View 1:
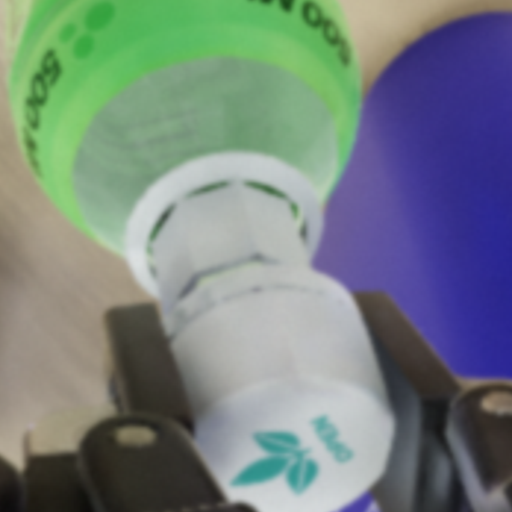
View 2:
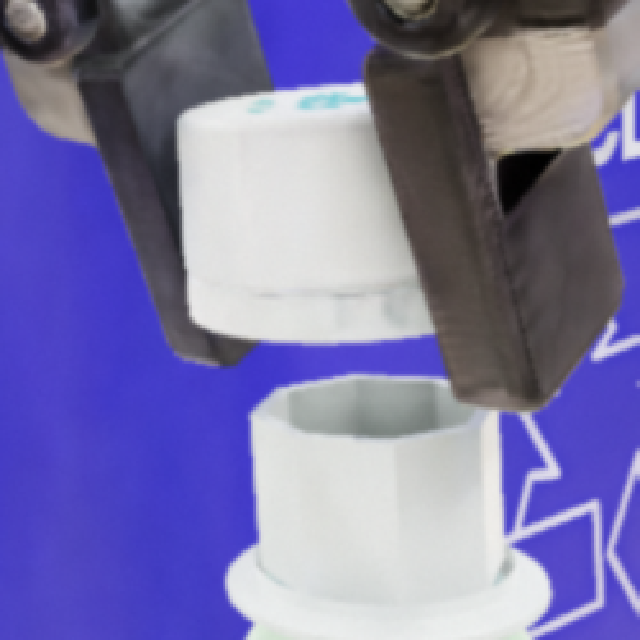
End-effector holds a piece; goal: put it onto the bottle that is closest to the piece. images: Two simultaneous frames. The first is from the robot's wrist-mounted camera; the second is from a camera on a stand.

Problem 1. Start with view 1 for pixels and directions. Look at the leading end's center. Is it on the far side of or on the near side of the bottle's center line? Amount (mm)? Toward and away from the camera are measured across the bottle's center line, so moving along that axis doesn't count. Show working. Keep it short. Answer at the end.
View 1: leading end at (255, 345), bottle at (245, 317)
View 2: leading end at (342, 307), bottle at (372, 406)
Let g be the gap along the axis, d the offset away from view 1's camera, and s the offset to the right in view 1
s ≈ 0.5 mm
In view 1 it looks 4.1 mm out along the axis: 0.7 g + 0.71 d = 4.1
In view 2 it looks 9.9 mm out along the axis: 0.96 g + 0.28 d + 0.09 s = 9.9
Solving: g = 12.0 mm, d = -6.1 mm
Answer: near side, 6.1 mm
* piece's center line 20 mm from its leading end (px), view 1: (284, 456)
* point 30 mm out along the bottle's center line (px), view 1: (283, 474)
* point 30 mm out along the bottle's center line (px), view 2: (356, 120)
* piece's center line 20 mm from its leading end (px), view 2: (329, 108)
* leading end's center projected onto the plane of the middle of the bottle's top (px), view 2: (349, 423)
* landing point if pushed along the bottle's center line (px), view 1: (241, 287)
